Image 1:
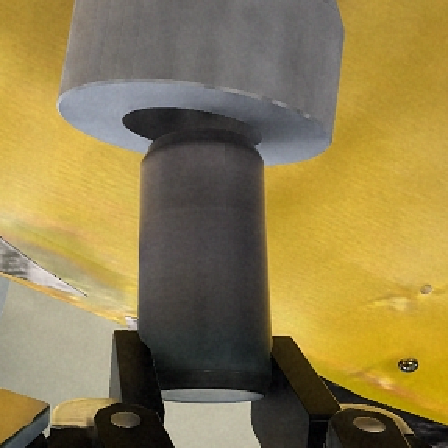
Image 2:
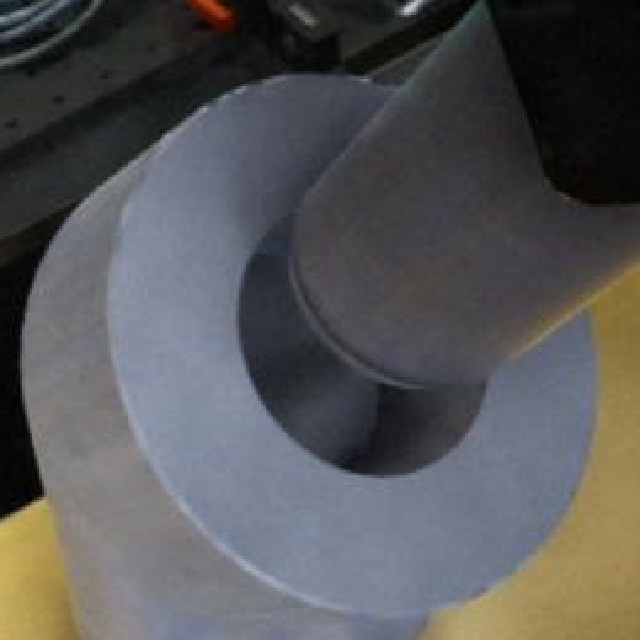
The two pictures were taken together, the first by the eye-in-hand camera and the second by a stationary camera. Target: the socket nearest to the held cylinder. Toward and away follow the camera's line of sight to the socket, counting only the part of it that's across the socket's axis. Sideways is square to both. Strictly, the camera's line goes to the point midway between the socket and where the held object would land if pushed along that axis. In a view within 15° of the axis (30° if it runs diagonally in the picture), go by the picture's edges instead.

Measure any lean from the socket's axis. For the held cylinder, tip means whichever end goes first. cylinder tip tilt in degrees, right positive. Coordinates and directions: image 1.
-8.2
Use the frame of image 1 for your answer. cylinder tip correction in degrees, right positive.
8.2
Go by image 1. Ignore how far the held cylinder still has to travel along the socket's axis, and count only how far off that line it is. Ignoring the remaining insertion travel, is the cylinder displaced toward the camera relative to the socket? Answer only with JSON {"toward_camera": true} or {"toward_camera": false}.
{"toward_camera": true}
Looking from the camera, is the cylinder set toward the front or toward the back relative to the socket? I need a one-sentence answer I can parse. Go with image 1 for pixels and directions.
It is set toward the front.
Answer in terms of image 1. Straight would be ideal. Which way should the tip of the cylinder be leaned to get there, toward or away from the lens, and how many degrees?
Toward the lens, 10.3°
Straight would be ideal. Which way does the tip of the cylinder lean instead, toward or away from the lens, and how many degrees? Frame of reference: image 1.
Away from the lens, 10.3°
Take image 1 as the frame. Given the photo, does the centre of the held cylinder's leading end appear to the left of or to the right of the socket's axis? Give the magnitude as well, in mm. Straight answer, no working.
right, 2.8 mm
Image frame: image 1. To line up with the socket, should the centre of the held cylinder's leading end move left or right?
left
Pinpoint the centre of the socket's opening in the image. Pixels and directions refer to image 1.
(191, 130)
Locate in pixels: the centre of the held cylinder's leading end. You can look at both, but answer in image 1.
(201, 151)
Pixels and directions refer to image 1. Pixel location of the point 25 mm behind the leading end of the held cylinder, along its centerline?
(202, 257)
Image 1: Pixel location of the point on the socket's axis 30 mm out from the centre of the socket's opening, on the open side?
(172, 260)
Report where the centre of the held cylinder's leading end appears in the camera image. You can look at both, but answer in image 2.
(390, 290)
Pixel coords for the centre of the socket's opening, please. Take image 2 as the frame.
(366, 334)
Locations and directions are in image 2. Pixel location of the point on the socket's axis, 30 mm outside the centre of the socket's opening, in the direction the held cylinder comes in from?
(553, 256)
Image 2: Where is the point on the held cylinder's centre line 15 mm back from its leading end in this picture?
(468, 218)
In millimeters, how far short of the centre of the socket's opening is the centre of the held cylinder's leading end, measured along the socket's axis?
5.0 mm
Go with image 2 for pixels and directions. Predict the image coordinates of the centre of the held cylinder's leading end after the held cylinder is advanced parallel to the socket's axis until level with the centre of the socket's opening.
(363, 302)
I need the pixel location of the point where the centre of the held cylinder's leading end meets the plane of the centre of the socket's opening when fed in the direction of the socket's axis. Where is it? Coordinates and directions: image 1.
(204, 129)
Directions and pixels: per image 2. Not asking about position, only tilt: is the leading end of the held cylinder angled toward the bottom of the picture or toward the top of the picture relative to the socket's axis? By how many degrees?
down, 12.8°
